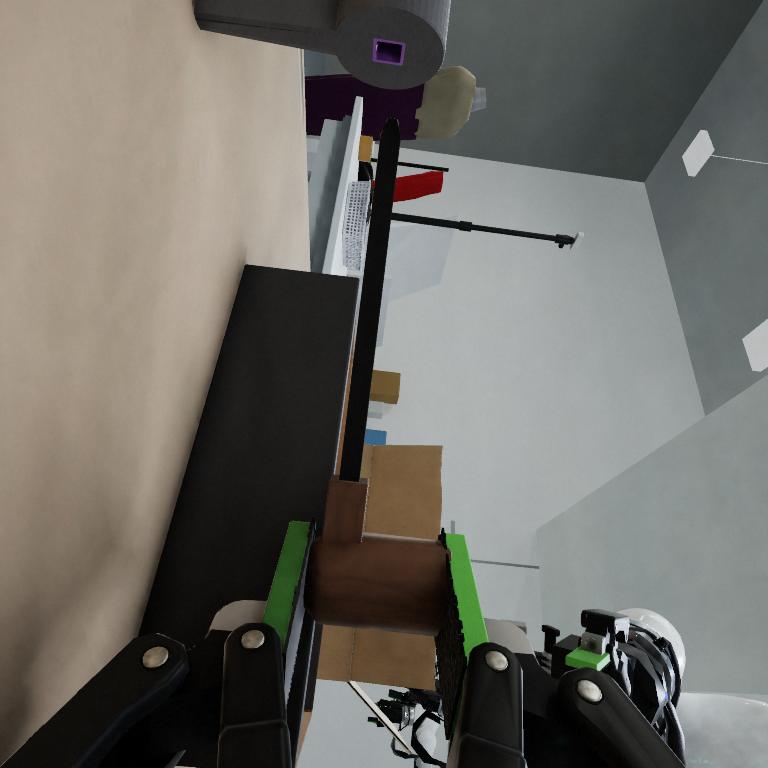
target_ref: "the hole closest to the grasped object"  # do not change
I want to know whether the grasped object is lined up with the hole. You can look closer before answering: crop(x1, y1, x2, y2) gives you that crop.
crop(300, 0, 540, 240)
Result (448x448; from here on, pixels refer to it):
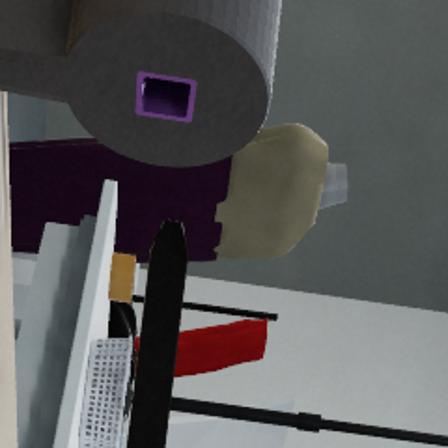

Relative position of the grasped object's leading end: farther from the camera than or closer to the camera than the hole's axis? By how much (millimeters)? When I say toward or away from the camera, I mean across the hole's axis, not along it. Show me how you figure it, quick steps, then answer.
Leading end at (173, 224), hole at (165, 97)
Gap along the axis ≈ 22.2 mm
Pushed straight in, it lands at (188, 93)
Its miss has a component of 8.0 px closer to the camera
Scale that way ≈ 4.6 px/mm
Offset = 8.0 / 4.6 = 1.7 mm
So: closer, 1.7 mm

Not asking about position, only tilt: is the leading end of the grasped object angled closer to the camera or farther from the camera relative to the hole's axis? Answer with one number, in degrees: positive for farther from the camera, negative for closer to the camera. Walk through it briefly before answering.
If it were straight, the grasped object would be seen about 57° from end-on
It's seen about 62° from end-on
Its rear end leans 62 - 57 = 5° farther from the camera, so its leading end points closer to the camera
So: -5

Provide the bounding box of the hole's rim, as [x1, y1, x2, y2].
[141, 76, 190, 118]

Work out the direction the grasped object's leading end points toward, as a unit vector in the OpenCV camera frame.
[0.12, -0.99, 0.02]

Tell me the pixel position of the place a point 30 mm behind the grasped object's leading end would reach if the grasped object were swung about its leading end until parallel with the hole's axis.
(151, 406)
